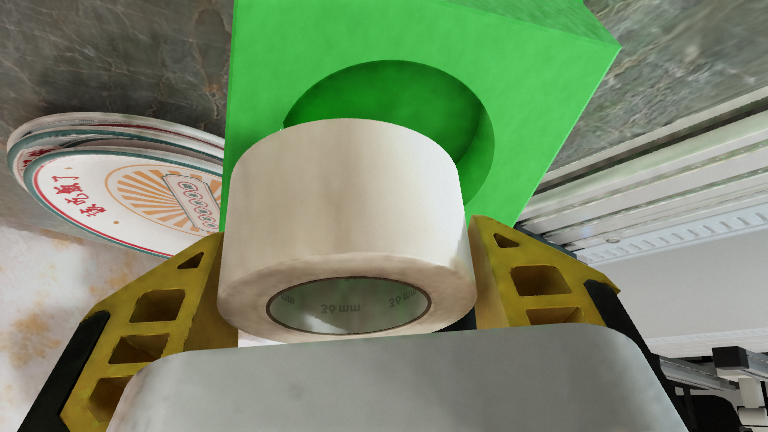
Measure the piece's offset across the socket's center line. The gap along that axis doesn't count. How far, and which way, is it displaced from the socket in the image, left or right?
12.7 mm left

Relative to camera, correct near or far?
Near

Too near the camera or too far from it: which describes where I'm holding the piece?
Too far from it.

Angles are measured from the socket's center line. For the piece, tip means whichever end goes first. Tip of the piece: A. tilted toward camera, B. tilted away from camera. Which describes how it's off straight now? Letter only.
A

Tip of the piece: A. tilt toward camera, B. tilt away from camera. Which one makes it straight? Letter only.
B

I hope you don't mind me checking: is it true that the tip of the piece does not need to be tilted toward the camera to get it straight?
Yes
